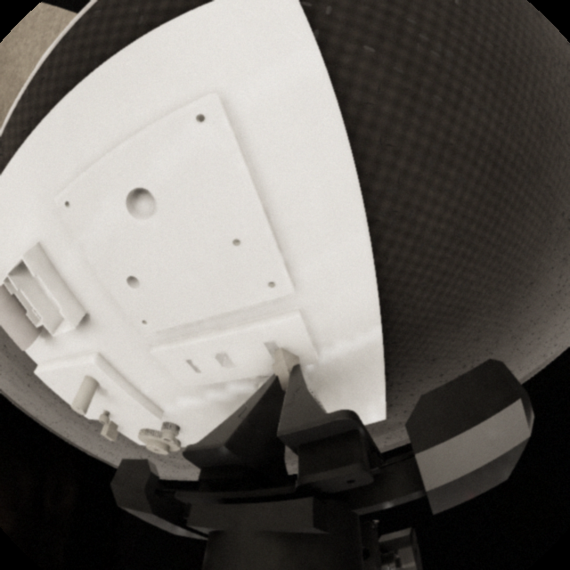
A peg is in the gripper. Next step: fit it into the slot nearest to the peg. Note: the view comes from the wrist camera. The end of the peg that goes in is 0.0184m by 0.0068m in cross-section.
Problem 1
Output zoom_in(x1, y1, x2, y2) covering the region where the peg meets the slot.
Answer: zoom_in(220, 290, 320, 390)
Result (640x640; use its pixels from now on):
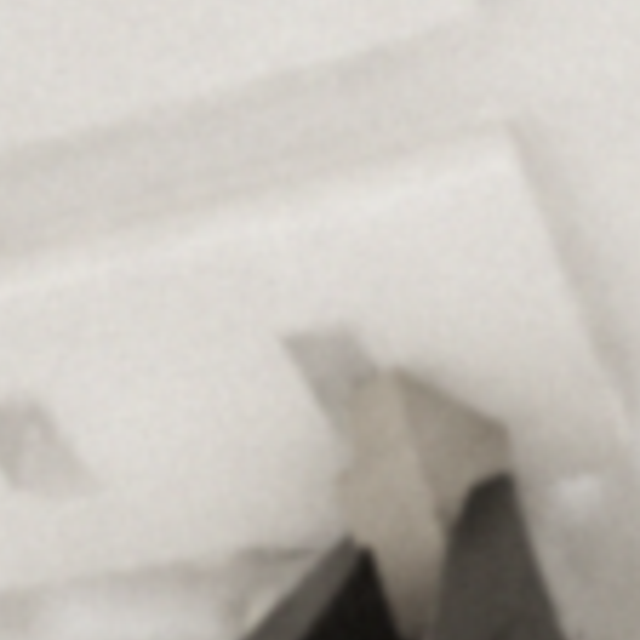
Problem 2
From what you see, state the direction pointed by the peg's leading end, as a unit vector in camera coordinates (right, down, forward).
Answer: [-0.13, -0.66, 0.74]
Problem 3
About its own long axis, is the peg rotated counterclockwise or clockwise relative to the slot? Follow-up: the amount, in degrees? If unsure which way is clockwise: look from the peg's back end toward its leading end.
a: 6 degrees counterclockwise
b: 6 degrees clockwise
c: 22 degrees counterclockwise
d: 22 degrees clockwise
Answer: c
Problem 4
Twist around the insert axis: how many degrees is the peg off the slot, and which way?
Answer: 22°, counterclockwise
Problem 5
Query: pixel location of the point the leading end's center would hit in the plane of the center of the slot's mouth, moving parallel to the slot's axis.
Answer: (427, 381)
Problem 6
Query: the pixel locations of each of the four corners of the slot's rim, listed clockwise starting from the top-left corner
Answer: (279, 338), (349, 321), (411, 435), (345, 450)
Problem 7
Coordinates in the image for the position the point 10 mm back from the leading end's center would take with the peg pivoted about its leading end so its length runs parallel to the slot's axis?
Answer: (432, 488)
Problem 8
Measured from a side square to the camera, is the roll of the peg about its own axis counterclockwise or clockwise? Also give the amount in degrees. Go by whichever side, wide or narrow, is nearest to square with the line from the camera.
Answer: counterclockwise, 35 degrees
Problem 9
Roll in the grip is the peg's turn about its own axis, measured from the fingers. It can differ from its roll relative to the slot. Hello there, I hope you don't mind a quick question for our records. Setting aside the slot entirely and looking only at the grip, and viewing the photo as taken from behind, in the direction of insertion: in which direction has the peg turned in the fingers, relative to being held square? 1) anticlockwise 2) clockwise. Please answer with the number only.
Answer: 1
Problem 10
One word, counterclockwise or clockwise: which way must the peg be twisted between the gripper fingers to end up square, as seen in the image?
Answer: clockwise
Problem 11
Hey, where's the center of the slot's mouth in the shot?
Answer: (347, 388)
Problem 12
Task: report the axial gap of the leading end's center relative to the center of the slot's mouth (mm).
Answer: 4.1 mm
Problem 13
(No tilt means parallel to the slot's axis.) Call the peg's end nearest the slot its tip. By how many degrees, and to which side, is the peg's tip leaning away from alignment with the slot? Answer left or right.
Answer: 5 degrees, left
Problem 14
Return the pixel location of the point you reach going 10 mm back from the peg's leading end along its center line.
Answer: (441, 494)
